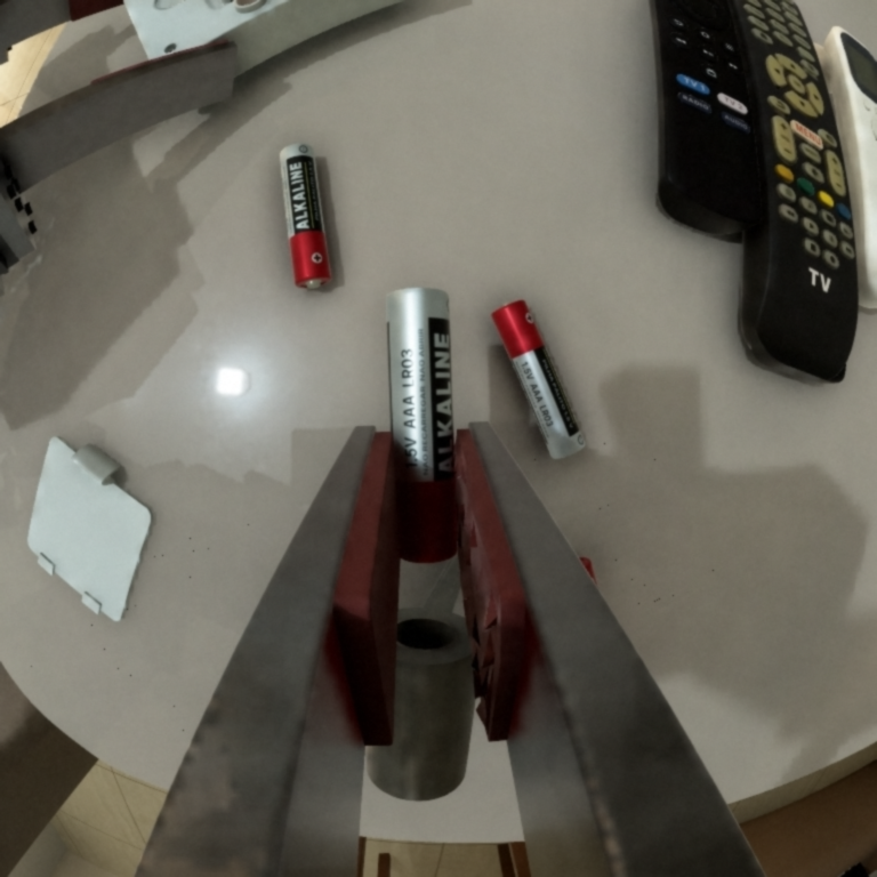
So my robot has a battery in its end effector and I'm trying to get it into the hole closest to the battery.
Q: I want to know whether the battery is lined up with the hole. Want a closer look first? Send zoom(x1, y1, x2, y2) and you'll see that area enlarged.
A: zoom(260, 270, 640, 650)
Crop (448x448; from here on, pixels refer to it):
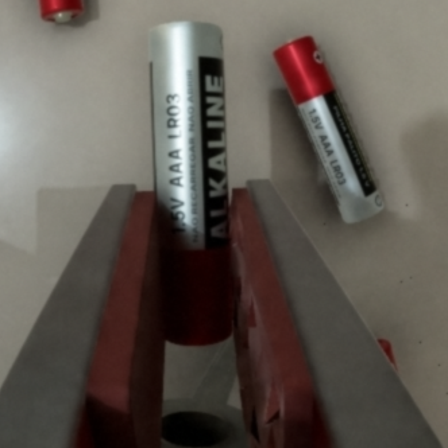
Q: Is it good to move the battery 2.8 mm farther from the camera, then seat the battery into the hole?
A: Not yet. That move goes the wrong way. Tilt the battery's tail end 5.5° right, pivoting on its leading end. Move the battery 2.8 mm closer to the camera. Then push it straight in.
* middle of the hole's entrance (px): [193, 428]
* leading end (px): [197, 341]
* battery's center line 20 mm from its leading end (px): [191, 204]
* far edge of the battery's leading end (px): [198, 330]
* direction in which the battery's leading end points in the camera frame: [0.04, 0.99, 0.10]
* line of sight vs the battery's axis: 68.9°
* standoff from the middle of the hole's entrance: 12.8 mm
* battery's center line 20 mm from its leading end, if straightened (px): [205, 204]
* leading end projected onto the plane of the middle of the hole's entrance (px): [192, 419]
